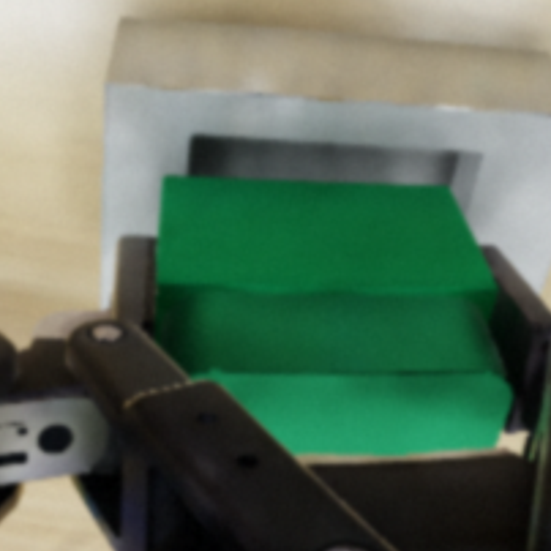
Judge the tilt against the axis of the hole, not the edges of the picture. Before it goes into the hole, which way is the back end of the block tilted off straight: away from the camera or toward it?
The back end is tilted 3° toward the camera.
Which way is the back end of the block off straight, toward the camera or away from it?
Toward the camera, by 3°.
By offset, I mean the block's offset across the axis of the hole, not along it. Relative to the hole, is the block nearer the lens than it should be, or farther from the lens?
Farther
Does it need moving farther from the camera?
No.
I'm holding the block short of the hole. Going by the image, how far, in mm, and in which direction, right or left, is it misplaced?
7.6 mm, left
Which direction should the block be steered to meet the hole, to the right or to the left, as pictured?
It should be steered to the right.
